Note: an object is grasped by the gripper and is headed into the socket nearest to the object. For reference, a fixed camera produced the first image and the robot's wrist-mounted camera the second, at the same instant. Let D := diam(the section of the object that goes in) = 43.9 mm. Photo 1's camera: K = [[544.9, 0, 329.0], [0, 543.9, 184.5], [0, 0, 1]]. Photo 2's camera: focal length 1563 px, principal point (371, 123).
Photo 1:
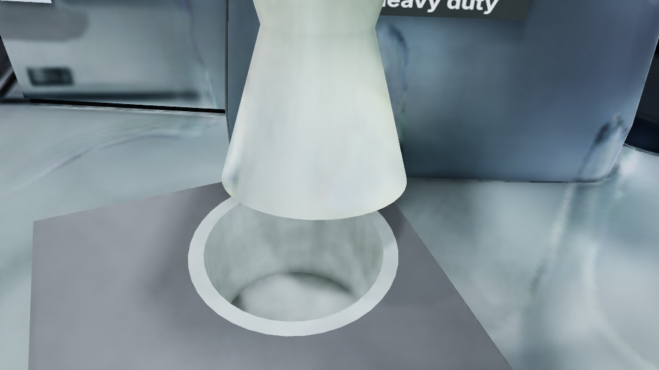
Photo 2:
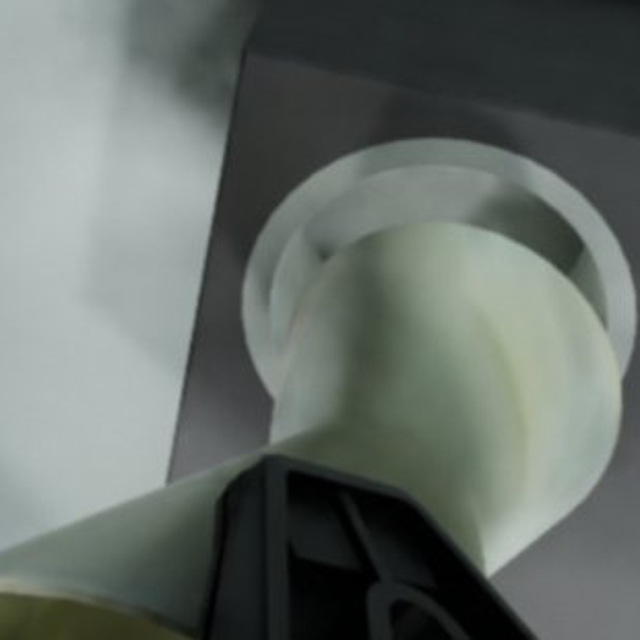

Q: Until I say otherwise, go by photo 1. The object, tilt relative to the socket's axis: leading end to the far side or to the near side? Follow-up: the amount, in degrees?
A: near side, 14 degrees

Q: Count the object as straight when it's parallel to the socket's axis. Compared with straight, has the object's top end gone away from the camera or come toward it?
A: Away

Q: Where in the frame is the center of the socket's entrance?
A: (294, 247)

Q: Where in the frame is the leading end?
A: (314, 173)

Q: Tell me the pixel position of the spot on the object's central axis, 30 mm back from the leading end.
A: (317, 48)

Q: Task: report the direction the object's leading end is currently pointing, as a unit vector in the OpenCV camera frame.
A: [-0.03, 0.89, 0.45]

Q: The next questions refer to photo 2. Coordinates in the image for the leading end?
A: (446, 387)

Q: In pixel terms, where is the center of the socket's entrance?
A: (437, 318)

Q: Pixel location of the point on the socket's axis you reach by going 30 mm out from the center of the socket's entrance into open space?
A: (426, 440)

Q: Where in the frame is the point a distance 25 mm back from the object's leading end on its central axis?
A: (393, 480)

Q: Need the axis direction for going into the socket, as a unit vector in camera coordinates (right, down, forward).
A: [0.08, -0.39, 0.92]

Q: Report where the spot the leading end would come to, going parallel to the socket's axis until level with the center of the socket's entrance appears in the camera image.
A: (453, 290)

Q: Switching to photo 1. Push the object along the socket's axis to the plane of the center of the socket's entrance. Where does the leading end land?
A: (313, 245)
